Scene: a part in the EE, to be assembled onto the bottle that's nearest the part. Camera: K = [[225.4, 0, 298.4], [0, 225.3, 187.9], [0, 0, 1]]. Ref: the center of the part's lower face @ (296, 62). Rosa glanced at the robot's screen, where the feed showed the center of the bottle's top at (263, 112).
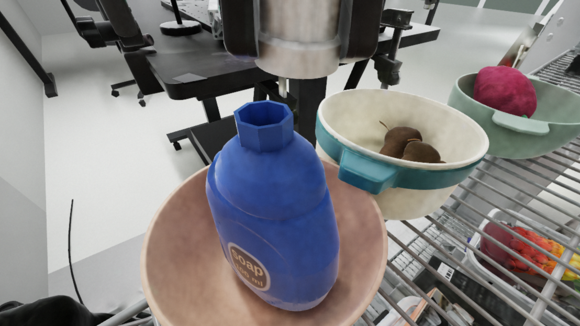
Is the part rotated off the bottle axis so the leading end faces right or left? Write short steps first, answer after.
Leading end at (296, 62)
10 mm back along its center line: (299, 21)
If it were straight, that would be at (296, 20)
The difference has a component of 2.4 px right
At about 3.82 px/mm, that's 2.4 / 3.82 = 0.6 mm
Its back end leans asin(0.6 / 10) = 3° that way, so its leading end points left
Answer: left

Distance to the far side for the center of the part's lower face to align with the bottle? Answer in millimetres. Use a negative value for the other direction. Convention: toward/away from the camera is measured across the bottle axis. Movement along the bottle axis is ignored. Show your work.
Leading end at (296, 62), bottle at (263, 112)
Gap along the axis ≈ 14.0 mm
Pushed straight on, it lands at (296, 108)
Its miss has a component of 3.5 px to the far side
Scale that way ≈ 1.44 px/mm
Offset = 3.5 / 1.44 = 2.4 mm
Answer: -2.4

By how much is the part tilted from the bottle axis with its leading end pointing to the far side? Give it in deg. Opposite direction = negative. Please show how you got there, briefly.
Leading end at (296, 62)
10 mm back along its center line: (299, 21)
If it were straight, that would be at (296, 20)
The difference has a component of 0.1 px to the near side
At about 0.84 px/mm, that's 0.1 / 0.84 = 0.1 mm
Its back end leans asin(0.1 / 10) = 1° that way, so its leading end points to the far side
Answer: 1

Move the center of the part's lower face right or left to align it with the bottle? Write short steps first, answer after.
Leading end at (296, 62), bottle at (263, 112)
Gap along the axis ≈ 14.0 mm
Pushed straight on, it lands at (296, 108)
Its miss has a component of 33.4 px right
Scale that way ≈ 3.02 px/mm
Offset = 33.4 / 3.02 = 11.1 mm
Answer: left
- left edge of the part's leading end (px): (253, 60)
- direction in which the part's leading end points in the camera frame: [-0.07, 0.68, 0.73]
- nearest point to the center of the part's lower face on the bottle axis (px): (258, 66)
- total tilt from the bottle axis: 4°
